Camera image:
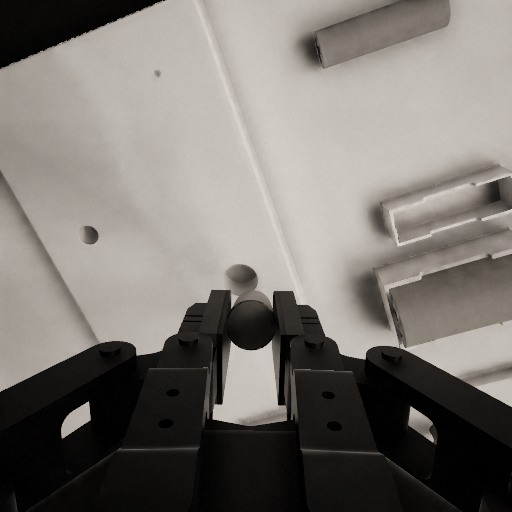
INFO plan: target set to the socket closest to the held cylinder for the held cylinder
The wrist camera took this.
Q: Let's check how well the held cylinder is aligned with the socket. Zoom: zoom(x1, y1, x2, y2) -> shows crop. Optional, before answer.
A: zoom(100, 230, 360, 490)
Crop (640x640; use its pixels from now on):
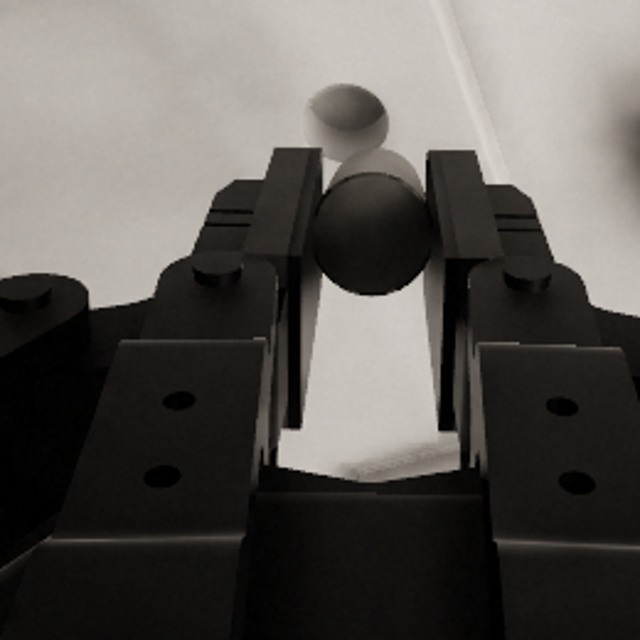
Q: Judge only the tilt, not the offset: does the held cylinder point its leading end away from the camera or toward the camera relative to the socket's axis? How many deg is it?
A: Away, 24.2°
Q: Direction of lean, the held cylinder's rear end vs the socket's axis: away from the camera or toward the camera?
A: Toward
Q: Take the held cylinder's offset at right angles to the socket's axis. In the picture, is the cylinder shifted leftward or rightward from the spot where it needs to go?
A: It's shifted rightward.
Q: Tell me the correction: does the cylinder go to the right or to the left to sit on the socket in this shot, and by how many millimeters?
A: To the left, 7 millimeters
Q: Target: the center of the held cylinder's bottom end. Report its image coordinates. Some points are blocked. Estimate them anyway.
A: (376, 194)
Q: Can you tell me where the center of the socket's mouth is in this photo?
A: (344, 124)
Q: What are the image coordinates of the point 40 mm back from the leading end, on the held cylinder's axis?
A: (373, 225)
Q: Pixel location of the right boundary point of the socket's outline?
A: (388, 127)
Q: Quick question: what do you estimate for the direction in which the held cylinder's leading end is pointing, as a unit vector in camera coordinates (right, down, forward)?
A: [0.00, 0.01, 1.00]
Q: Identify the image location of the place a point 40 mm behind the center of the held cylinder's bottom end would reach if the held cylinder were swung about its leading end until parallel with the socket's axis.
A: (368, 340)
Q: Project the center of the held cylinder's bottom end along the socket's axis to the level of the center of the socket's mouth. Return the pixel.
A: (380, 126)
